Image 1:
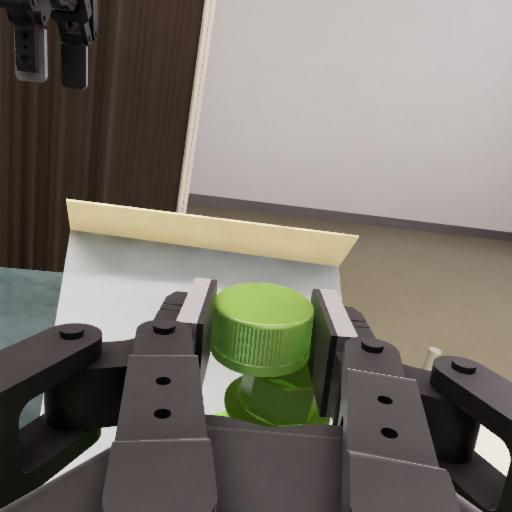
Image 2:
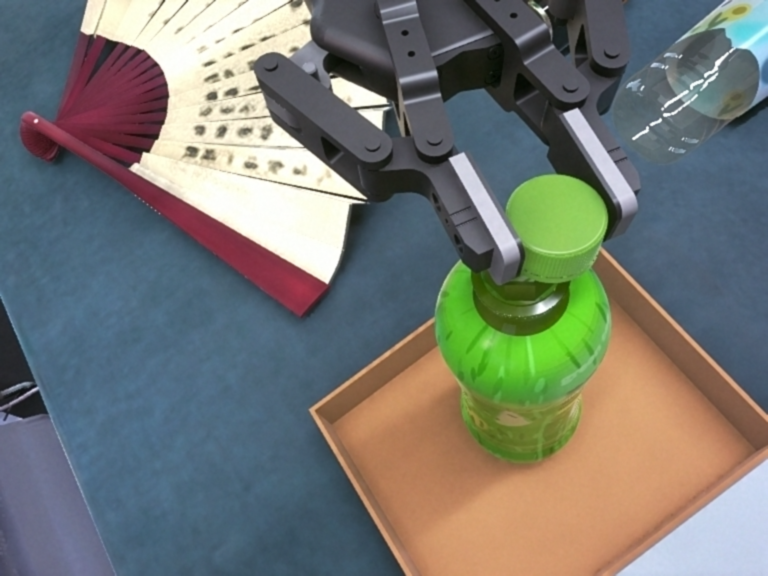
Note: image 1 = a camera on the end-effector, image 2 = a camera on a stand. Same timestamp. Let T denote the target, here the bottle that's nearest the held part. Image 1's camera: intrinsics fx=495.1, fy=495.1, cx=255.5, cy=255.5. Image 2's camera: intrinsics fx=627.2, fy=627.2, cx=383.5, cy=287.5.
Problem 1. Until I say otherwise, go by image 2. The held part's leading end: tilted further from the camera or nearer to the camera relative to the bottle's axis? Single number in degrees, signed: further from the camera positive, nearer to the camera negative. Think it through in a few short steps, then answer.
If it were straight, the held part would be seen about 29° from end-on
It's seen about 32° from end-on
Its rear end leans 32 - 29 = 3° further from the camera, so its leading end points nearer to the camera
Final answer: -3
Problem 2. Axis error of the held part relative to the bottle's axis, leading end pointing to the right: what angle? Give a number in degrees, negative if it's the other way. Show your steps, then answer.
Leading end at (549, 241)
10 mm back along its center line: (553, 223)
If it were straight, that would be at (550, 225)
The difference has a component of 3.0 px to the right
At about 3.43 px/mm, that's 3.0 / 3.43 = 0.9 mm
Its rear end leans asin(0.9 / 10) = 5° that way, so its leading end points to the left
Final answer: -5
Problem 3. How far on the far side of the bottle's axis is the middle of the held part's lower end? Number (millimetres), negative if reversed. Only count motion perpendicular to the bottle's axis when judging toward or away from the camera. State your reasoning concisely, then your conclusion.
Image 2: leading end at (549, 241), bottle at (520, 252)
Image 1: leading end at (259, 348), bottle at (286, 366)
Let g be the gap along the axis, d the offset away from image 2's camera, and s the offset to the right in image 2
s ≈ 8.9 mm
In image 2 it looks 3.6 mm out along the axis: 0.47 g + 0.88 d - 0.04 s = 3.6
In image 1 it looks 3.1 mm out along the axis: 0.85 g - 0.49 d + 0.18 s = 3.1
Solving: g = 3.3 mm, d = 2.7 mm
Final answer: 2.7
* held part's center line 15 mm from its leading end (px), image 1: (264, 304)
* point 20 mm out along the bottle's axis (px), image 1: (301, 308)
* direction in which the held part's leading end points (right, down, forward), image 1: [-0.08, 0.93, 0.35]
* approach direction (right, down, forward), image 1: [-0.18, 0.92, 0.35]
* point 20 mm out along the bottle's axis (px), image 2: (520, 220)
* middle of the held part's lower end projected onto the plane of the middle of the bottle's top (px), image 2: (549, 246)
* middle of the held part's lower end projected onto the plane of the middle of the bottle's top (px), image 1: (257, 357)
